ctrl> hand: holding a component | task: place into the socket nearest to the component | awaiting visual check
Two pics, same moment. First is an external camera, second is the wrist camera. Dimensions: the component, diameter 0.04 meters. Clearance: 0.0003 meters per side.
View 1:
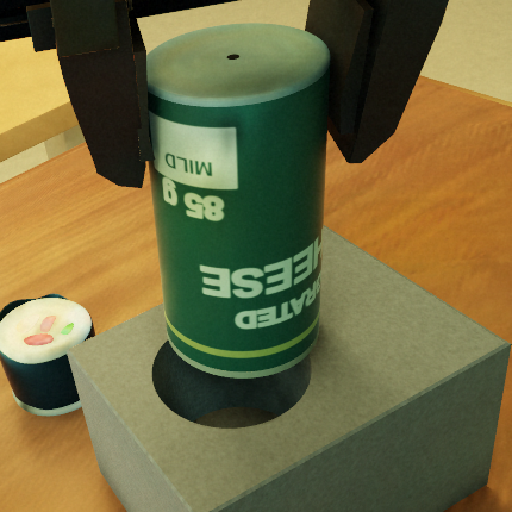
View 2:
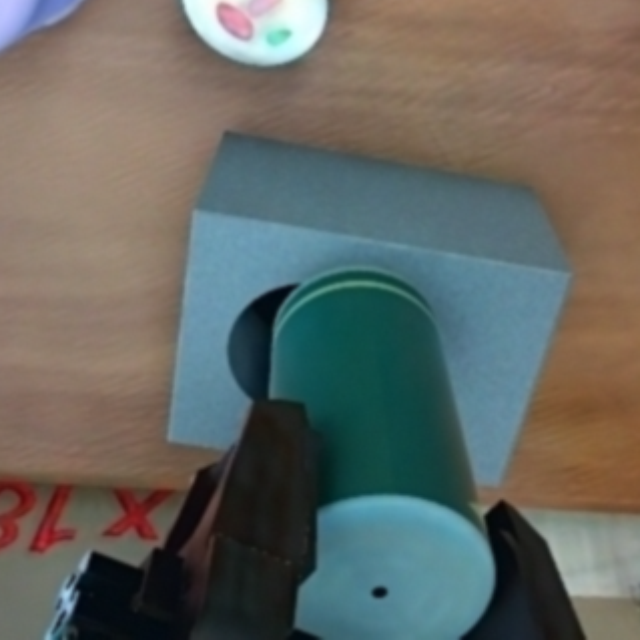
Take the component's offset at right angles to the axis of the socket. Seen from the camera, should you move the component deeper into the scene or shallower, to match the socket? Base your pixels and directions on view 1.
Shallower
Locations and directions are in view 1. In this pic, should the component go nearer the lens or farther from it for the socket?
Nearer
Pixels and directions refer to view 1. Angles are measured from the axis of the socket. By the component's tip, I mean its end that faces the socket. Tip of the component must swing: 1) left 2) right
2
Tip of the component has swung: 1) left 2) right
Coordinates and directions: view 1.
1
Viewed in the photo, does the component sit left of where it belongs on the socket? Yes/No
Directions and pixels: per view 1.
No
